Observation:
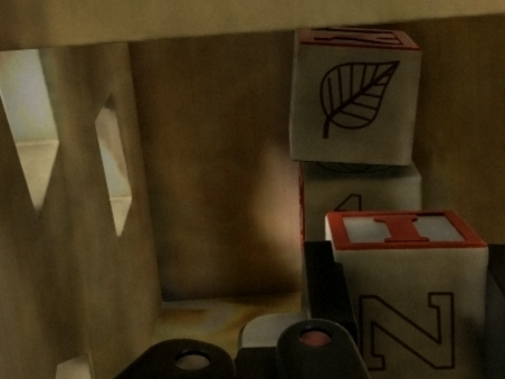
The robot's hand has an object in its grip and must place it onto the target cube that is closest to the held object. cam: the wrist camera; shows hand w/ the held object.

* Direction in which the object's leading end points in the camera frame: [-0.03, -0.13, 0.99]
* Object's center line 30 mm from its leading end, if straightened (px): (410, 344)
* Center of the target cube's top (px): (362, 234)

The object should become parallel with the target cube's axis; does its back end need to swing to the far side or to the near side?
Far side
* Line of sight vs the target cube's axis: 23.1°
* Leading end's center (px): (390, 276)
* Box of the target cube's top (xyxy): [301, 176, 423, 290]
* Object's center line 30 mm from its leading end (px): (412, 325)
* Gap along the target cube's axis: 23.2 mm

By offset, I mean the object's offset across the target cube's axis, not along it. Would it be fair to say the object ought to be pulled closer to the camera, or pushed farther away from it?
pulled

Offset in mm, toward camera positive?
-1.6 mm

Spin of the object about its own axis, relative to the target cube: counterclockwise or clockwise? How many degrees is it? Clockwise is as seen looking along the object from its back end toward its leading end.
Clockwise, 1.0°

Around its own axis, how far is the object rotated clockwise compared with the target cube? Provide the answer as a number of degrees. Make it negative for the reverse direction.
1.0

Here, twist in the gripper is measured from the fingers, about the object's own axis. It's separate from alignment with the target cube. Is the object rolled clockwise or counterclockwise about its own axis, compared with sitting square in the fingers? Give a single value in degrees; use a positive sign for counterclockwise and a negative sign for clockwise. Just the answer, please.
1.5

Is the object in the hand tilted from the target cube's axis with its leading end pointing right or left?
Left

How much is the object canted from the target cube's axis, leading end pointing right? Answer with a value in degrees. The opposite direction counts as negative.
-2.5
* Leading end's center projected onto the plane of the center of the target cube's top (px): (378, 236)
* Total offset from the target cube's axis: 4.1 mm
